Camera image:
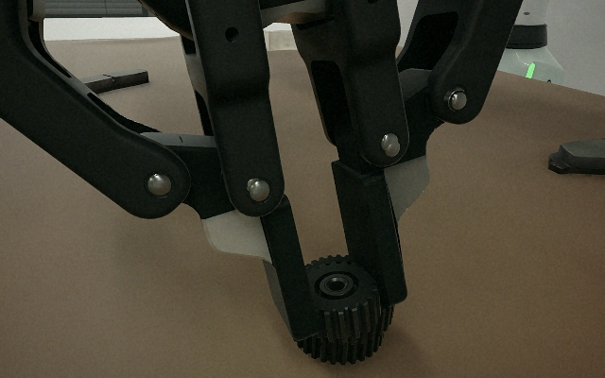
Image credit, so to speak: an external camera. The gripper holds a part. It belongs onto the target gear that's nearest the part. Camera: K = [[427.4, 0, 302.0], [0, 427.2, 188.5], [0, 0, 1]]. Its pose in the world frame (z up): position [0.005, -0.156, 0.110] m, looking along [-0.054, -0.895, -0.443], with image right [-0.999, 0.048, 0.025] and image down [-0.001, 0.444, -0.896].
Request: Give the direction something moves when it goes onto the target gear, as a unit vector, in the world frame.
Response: [0.00, 0.00, -1.00]
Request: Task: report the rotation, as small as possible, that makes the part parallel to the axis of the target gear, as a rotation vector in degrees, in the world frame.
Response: [-2, -10, 0]
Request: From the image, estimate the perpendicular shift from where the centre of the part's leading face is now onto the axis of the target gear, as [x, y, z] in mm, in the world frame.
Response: [-4.6, -19.5, 0.0]
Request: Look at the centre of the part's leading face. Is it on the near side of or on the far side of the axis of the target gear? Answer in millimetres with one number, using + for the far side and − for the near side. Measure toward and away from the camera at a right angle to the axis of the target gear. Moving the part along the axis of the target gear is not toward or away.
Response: -20
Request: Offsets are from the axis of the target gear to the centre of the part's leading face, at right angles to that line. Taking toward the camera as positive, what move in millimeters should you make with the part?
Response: -20 mm
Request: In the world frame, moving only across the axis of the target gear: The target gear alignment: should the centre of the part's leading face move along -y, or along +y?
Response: -y
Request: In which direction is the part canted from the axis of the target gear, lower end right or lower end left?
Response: right
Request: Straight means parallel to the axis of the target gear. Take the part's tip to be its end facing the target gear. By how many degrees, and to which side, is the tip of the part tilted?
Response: 10° to the right
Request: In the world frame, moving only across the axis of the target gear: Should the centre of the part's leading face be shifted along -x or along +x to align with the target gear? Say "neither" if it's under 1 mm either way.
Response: -x
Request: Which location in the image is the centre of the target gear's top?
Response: [345, 282]
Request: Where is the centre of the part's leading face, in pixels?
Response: [340, 312]
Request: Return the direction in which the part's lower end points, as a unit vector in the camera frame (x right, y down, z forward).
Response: [0.15, 0.90, 0.41]
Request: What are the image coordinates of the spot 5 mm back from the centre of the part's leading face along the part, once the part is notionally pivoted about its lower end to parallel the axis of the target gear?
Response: [341, 298]
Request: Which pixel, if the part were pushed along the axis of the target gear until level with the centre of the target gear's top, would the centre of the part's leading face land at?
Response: [339, 326]
